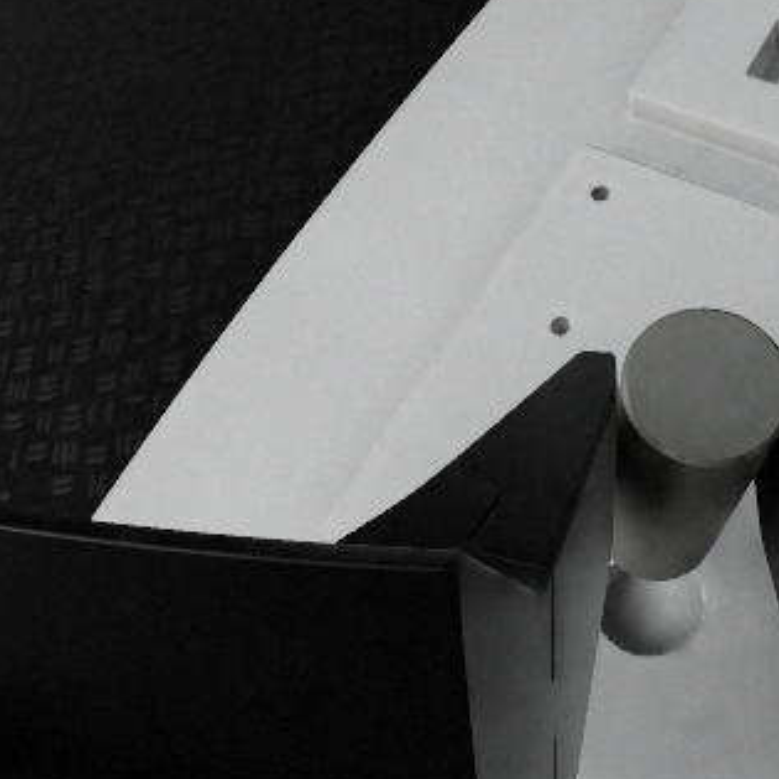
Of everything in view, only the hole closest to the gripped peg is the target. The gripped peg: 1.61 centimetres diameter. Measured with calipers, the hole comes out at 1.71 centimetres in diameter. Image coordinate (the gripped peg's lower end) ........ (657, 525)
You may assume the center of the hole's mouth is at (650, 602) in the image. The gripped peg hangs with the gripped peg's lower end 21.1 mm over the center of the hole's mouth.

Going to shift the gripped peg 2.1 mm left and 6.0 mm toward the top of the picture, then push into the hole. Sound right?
Not yet. That move goes the wrong way. Tilt the gripped peg's top 8° left and 3° toward the top of the picture, pivoting on its lower end. Shift the gripped peg 2.1 mm left and 6.0 mm toward the bottom of the picture. Then slide it straight in.
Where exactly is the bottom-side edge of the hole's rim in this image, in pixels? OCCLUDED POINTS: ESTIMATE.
(650, 656)
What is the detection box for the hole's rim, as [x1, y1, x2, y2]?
[595, 550, 705, 655]
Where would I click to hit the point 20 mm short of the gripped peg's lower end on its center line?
(673, 481)
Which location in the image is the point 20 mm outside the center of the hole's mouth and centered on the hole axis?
(643, 569)
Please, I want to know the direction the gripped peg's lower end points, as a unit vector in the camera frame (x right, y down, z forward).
[-0.05, 0.51, 0.86]
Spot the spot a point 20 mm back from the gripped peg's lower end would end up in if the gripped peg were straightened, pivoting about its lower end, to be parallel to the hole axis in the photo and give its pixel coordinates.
(650, 474)
